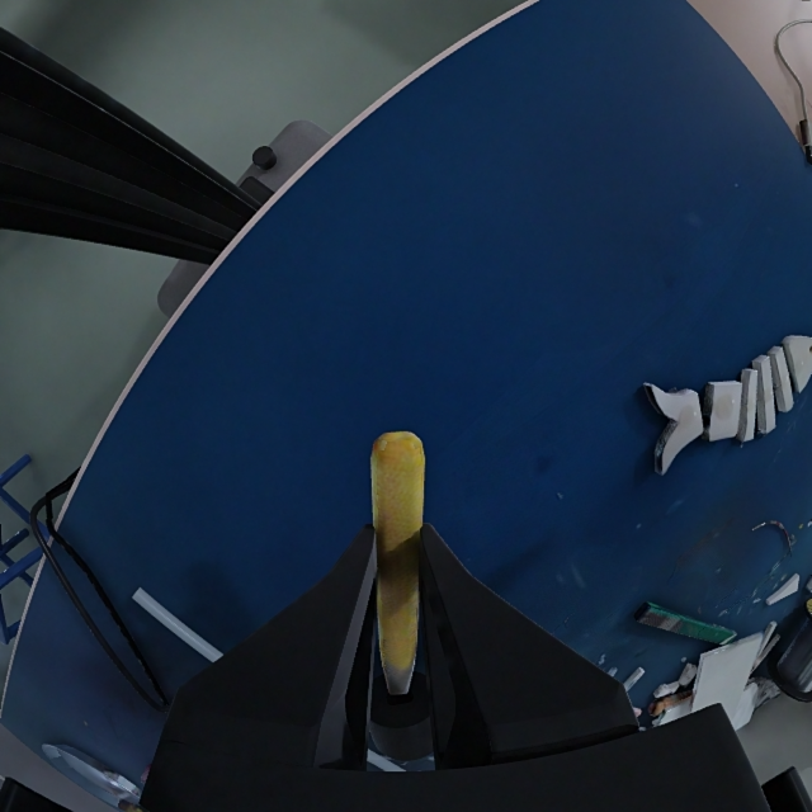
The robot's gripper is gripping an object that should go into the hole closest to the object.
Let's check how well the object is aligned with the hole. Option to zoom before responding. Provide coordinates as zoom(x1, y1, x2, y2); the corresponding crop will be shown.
zoom(350, 620, 480, 750)
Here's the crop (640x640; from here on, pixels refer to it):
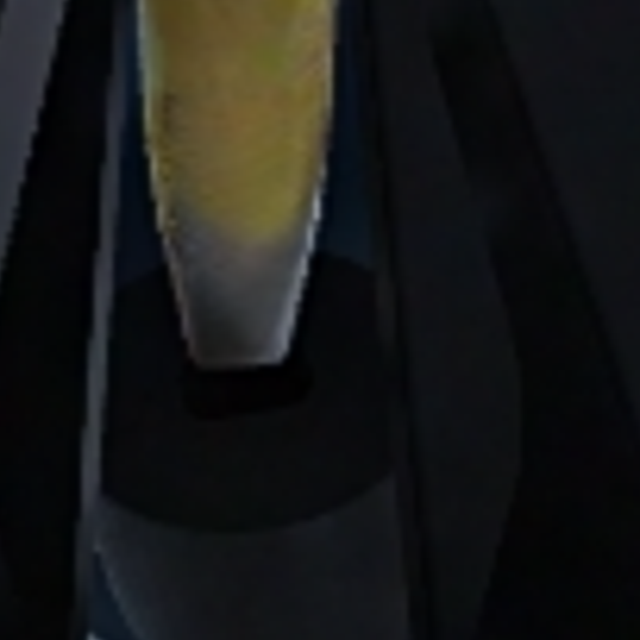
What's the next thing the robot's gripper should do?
Swing the object's rear end 5.7° left and 9.8° away from the camera, pivoting on its leading end. Move the object 0.5 mm away from the camera. Then push it straight in.
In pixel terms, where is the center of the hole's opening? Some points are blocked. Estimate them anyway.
(244, 381)
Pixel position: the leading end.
(238, 347)
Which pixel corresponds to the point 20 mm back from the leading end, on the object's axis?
(237, 229)
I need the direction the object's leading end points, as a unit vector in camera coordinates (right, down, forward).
[-0.01, 0.93, 0.37]
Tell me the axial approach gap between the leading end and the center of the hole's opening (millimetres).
5.8
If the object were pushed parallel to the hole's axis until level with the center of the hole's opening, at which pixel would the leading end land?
(247, 385)
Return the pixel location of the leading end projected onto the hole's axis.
(235, 343)
